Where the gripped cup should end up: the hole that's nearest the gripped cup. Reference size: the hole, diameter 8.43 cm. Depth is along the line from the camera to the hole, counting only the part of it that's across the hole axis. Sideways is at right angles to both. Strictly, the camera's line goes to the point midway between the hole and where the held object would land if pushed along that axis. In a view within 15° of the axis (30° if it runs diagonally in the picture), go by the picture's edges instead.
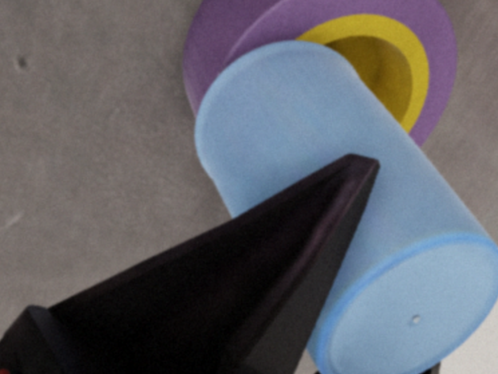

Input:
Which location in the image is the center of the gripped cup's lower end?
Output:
(285, 126)
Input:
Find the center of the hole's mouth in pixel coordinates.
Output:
(342, 112)
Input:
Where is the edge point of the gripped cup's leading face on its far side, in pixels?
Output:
(326, 177)
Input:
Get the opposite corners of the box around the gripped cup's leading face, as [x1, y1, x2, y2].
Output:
[195, 40, 364, 198]
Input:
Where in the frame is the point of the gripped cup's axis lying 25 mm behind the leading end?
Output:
(304, 154)
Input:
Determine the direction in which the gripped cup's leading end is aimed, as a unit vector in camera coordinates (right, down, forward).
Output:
[-0.34, -0.46, 0.82]
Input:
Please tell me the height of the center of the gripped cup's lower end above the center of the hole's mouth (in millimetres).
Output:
6.7
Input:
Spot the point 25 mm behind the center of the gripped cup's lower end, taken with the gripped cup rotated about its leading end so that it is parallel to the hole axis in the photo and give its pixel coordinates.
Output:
(305, 159)
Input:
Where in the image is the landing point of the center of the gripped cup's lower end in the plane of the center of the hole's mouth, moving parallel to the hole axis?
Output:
(280, 118)
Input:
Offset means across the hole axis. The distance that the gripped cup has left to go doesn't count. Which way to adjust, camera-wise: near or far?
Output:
Far.
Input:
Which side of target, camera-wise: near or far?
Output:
Near.
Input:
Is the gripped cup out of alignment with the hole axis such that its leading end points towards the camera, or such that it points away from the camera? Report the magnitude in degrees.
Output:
6.8° away
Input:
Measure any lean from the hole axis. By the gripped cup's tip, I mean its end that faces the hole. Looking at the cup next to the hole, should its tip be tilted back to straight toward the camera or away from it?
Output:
Its tip should be tilted back toward the camera.
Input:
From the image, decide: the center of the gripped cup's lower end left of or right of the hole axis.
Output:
Left
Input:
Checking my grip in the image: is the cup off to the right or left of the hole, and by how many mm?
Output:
Left, 26.6 mm
